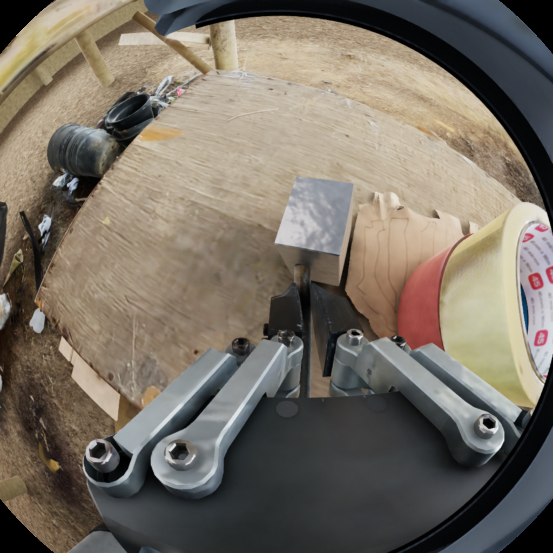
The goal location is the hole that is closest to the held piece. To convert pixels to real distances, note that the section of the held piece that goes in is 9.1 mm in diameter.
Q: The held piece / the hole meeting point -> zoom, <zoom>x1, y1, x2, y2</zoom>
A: <zoom>220, 240, 320, 340</zoom>
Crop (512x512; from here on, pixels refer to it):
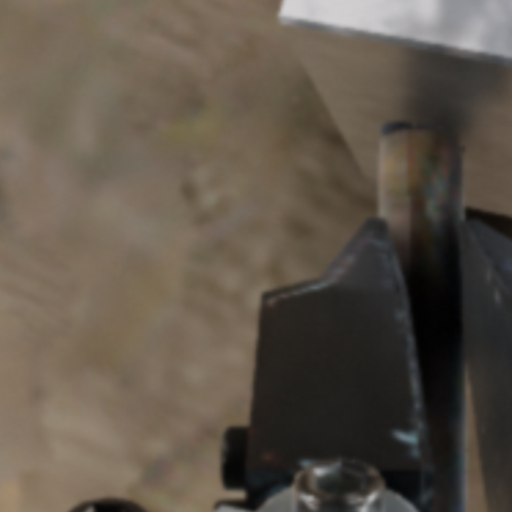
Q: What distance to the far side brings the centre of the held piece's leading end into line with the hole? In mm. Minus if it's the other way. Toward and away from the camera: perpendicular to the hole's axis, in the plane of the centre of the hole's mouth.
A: 5.1
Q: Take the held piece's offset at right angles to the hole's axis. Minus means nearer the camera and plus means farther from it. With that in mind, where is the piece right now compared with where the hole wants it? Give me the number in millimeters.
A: -5.1 mm
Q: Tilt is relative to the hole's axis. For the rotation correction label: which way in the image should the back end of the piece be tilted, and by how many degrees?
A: Left, 15°
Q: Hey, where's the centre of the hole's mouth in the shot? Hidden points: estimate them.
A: (422, 139)
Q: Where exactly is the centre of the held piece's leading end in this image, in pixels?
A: (420, 132)
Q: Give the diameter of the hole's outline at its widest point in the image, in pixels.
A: 86
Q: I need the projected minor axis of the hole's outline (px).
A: 26
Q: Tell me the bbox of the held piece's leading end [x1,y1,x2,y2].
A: [380, 119, 460, 144]
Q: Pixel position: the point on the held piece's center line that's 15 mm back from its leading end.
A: (421, 266)
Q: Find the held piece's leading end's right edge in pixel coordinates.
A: (460, 132)
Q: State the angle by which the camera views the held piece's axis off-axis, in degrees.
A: 72
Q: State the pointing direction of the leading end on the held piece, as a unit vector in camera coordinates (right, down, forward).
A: [0.02, -0.97, 0.26]
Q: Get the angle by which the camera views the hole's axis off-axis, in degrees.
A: 72
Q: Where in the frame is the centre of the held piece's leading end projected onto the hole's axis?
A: (420, 146)
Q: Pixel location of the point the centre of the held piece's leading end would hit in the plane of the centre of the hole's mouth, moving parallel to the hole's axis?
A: (422, 125)
